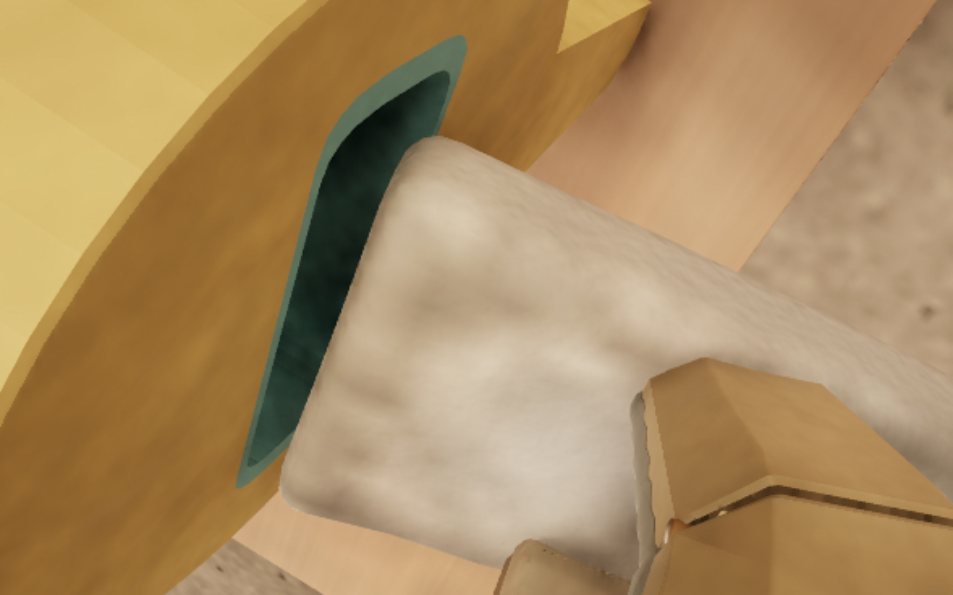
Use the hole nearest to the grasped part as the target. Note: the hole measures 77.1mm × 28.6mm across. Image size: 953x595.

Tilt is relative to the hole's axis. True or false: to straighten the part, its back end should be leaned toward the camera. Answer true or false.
true

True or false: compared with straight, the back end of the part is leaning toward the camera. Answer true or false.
false

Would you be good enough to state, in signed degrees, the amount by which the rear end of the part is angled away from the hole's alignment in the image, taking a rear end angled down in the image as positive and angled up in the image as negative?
-14°

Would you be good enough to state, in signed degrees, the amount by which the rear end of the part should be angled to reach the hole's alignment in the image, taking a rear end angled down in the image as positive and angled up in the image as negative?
+14°

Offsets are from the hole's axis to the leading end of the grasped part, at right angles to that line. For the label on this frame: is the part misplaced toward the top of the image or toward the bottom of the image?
Bottom

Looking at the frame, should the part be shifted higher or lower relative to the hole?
Higher
